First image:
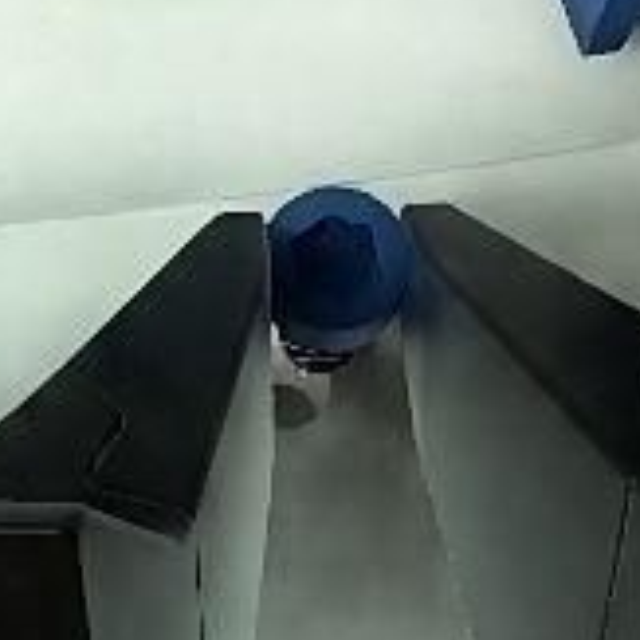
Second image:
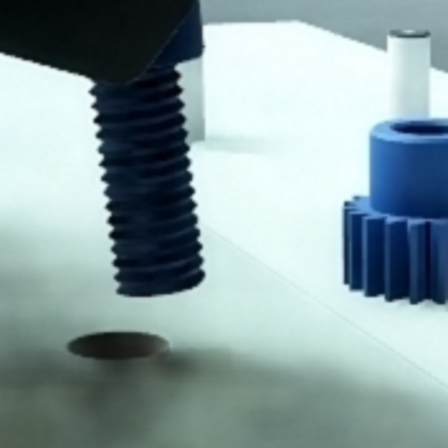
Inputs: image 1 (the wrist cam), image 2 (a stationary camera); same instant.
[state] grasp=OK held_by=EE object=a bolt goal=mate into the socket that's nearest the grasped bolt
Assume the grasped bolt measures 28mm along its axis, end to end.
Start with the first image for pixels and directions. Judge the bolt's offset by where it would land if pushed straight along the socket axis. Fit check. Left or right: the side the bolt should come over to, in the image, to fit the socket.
Left
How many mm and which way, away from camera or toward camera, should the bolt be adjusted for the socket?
4.2 mm toward the camera.
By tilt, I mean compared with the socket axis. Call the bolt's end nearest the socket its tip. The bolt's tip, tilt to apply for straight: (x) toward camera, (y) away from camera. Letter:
x
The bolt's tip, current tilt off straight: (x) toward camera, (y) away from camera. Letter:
y
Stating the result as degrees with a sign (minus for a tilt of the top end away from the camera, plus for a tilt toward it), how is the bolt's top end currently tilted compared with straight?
+6°
